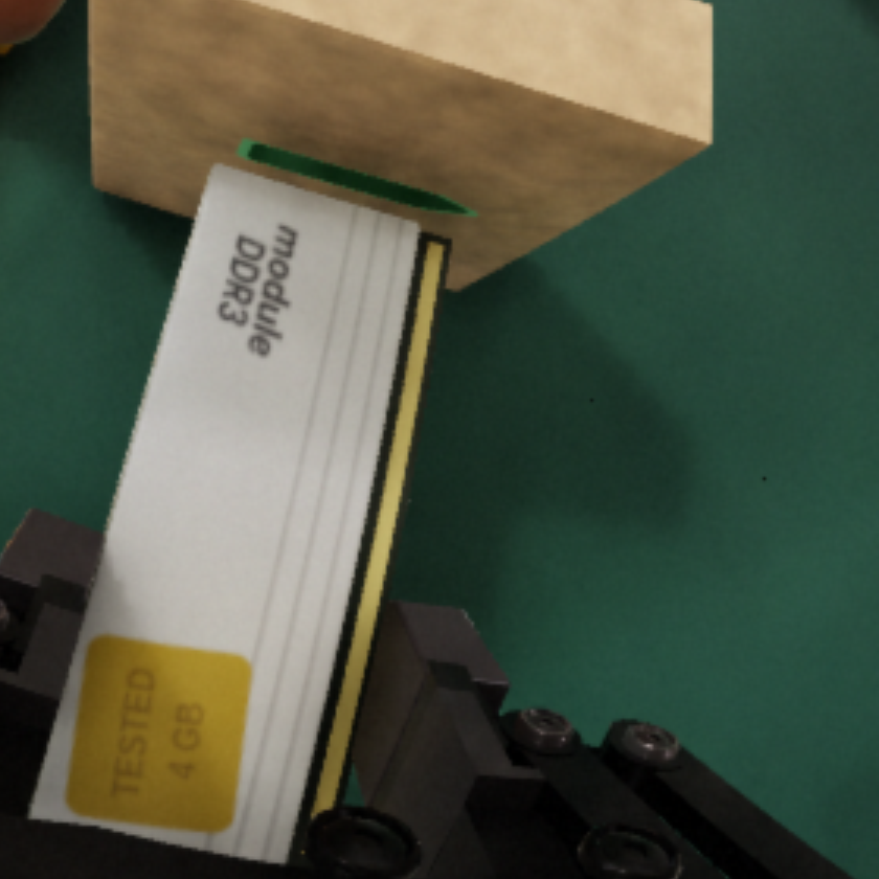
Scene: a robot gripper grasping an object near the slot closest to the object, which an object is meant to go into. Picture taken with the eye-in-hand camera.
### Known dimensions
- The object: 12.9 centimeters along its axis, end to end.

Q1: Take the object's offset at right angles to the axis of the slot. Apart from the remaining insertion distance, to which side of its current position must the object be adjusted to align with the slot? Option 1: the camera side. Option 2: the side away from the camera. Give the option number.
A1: 2

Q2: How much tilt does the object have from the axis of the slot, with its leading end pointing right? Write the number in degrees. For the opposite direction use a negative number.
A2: -0.7

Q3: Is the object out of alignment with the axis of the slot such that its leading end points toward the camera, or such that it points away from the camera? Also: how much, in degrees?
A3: Away, 6.8 degrees

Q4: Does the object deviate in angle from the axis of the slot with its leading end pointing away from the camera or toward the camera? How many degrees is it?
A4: Away, 6.8 degrees
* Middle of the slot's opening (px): [360, 182]
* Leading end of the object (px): [333, 206]
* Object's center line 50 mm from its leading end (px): [236, 622]
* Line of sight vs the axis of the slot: 69.7 degrees
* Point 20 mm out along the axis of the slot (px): [329, 322]
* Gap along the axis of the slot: 8.6 mm
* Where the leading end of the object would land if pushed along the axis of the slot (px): [348, 142]
